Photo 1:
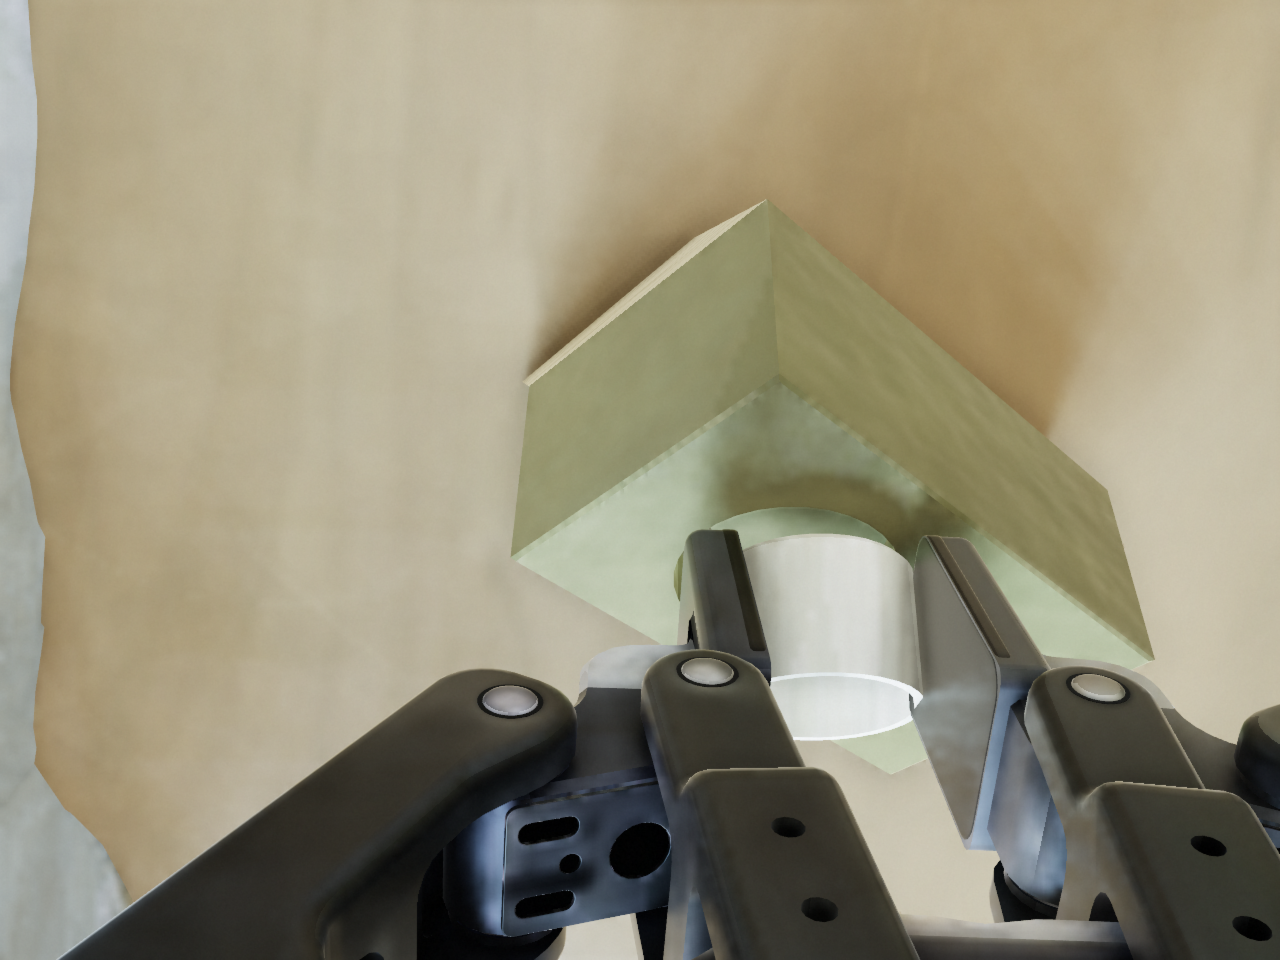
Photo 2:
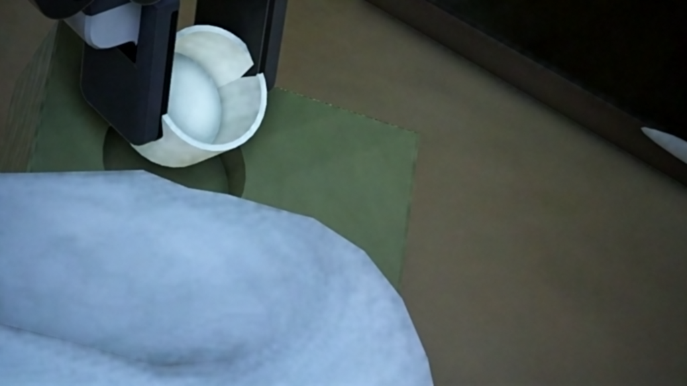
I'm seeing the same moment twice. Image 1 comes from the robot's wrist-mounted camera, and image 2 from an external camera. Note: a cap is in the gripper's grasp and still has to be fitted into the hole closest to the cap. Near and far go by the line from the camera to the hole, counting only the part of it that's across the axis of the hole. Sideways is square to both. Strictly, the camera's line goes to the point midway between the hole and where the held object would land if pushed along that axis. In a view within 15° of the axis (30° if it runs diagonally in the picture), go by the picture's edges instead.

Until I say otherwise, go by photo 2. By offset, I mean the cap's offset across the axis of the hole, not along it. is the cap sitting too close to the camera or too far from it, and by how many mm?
too far from the camera, 6 mm

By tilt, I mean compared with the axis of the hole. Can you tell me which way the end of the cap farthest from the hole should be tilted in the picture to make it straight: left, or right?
Left

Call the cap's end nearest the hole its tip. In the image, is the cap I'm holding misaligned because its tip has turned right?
No

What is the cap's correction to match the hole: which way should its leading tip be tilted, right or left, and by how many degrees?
Right, 12.4 degrees

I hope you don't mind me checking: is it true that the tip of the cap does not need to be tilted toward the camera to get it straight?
No

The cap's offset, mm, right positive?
-9 mm

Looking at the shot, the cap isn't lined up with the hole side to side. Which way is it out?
Left

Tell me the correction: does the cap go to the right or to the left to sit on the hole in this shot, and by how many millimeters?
To the right, 9 millimeters
